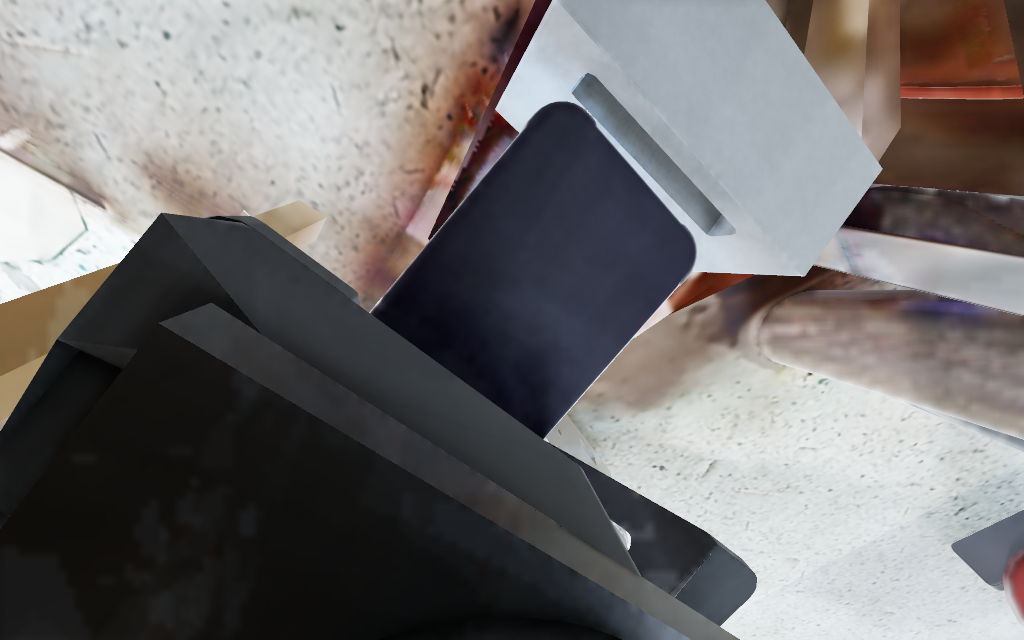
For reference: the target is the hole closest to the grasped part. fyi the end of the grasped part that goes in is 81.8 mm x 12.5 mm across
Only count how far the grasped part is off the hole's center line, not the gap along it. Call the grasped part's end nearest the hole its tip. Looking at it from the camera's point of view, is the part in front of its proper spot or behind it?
front
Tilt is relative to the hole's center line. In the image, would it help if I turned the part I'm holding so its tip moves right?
No
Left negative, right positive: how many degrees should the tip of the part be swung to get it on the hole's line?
-4°
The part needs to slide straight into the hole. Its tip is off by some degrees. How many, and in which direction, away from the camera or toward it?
3 degrees, toward the camera.
